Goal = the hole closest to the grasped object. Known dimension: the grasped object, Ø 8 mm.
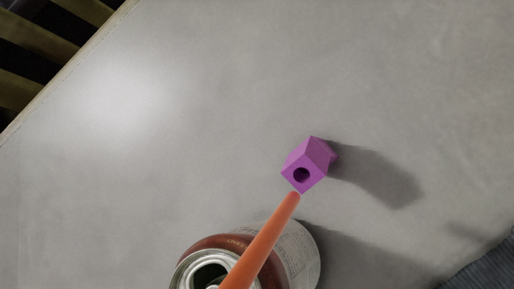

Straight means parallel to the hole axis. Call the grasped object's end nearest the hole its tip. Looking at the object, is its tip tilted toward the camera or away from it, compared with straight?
away
